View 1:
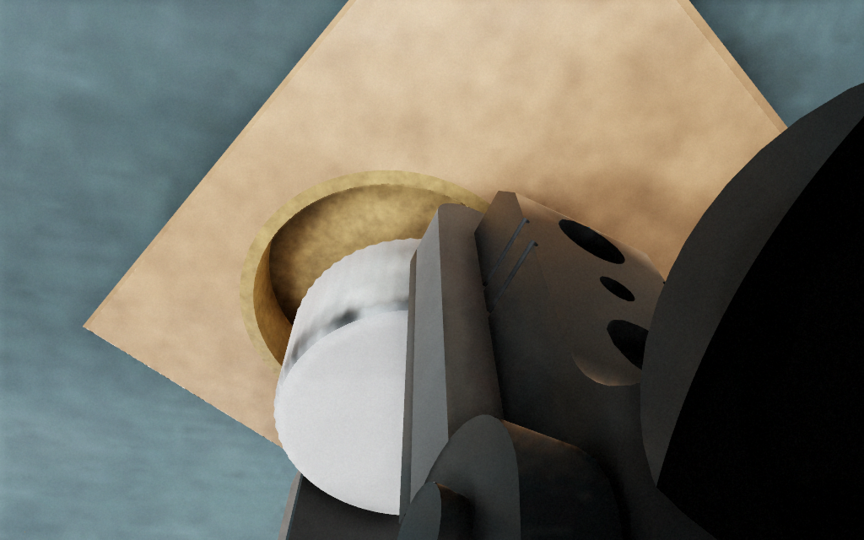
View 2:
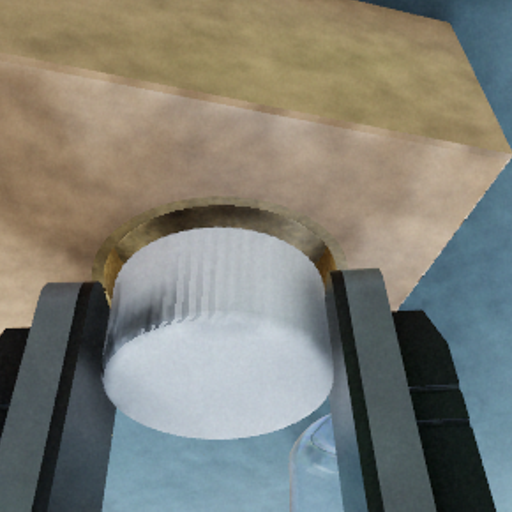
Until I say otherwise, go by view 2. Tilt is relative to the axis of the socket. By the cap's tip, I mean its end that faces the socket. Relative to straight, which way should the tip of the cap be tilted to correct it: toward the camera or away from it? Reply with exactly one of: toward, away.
toward

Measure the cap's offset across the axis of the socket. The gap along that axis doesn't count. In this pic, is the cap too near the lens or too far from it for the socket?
Too near

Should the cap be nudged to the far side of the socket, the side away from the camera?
Yes
